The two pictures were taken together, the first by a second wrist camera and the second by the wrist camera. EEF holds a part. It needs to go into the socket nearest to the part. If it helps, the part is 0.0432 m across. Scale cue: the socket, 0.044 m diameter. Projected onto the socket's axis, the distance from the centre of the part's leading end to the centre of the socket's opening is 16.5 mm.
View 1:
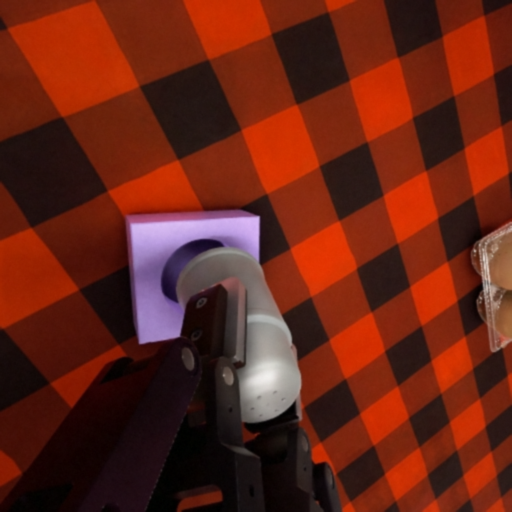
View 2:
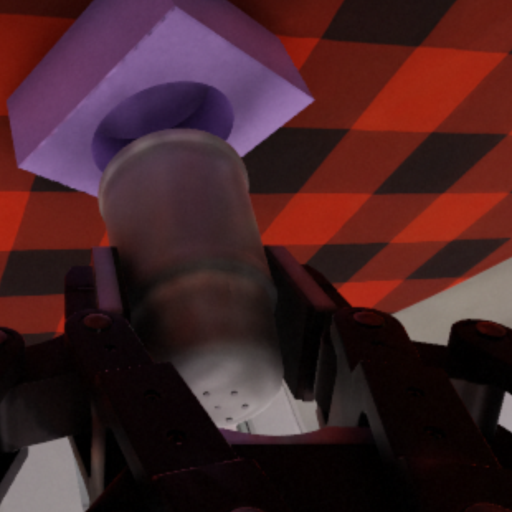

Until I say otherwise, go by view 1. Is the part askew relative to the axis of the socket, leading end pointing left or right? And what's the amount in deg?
right, 5°
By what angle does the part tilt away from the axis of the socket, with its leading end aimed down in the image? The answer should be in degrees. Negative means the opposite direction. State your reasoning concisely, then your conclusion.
Leading end at (220, 284)
50 mm back along its center line: (248, 356)
If it were straight, that would be at (261, 324)
The difference has a component of 32.3 px down in the image
At about 2.41 px/mm, that's 32.3 / 2.41 = 13.4 mm
Its tail end leans asin(13.4 / 50) = 16° that way, so its leading end points up in the image
Final answer: -16
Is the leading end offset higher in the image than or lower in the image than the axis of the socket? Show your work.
Leading end at (220, 284), socket at (203, 279)
Gap along the axis ≈ 16.5 mm
Pushed straight in, it lands at (211, 275)
Its miss has a component of 3.3 px up in the image
Scale that way ≈ 1.81 px/mm
Offset = 3.3 / 1.81 = 1.8 mm
Final answer: higher
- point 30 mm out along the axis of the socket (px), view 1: (220, 298)
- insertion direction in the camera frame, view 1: [-0.39, -0.23, 0.89]
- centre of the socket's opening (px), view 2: (162, 137)
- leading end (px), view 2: (171, 189)
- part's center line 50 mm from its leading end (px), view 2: (200, 321)
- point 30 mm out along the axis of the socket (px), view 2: (190, 216)
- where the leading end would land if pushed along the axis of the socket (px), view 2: (157, 147)
